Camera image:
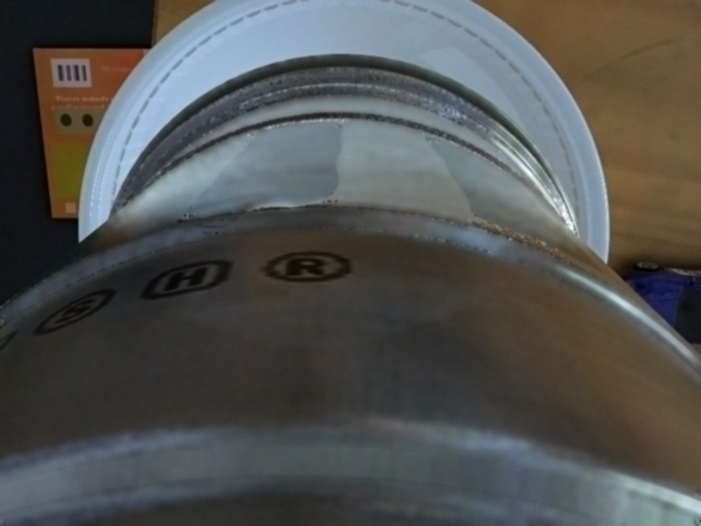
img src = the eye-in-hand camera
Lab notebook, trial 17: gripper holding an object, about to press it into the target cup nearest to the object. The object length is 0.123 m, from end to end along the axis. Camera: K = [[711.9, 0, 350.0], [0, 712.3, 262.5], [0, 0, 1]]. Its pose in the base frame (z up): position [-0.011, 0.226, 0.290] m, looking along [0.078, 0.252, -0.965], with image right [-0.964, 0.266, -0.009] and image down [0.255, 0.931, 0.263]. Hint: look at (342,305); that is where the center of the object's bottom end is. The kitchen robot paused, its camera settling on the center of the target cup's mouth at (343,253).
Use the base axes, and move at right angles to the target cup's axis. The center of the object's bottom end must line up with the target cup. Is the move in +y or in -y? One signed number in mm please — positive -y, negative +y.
6.0

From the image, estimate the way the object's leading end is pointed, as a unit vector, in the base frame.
[0.00, -0.01, -1.00]

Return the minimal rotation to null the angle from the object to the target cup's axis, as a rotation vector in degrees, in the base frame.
[0, 0, 0]

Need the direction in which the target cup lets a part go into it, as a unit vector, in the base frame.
[0.00, 0.00, -1.00]

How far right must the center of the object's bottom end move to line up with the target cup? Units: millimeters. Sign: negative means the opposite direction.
-0.6

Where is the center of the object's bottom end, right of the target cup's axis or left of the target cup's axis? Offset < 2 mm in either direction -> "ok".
ok

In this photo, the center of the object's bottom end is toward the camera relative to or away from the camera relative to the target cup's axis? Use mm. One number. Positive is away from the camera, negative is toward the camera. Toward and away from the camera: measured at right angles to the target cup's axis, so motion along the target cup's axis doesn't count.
6.2

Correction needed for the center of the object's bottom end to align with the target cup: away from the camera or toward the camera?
Toward
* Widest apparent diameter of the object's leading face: 484 px
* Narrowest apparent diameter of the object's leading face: 458 px
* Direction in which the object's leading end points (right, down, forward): [0.01, -0.27, 0.96]

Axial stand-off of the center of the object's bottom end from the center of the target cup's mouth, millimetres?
Can't tell exactly when looking along the axis: probably 8 to 24 mm. A side view would help.
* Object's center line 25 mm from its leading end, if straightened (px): (339,354)
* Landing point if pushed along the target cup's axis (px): (343,280)
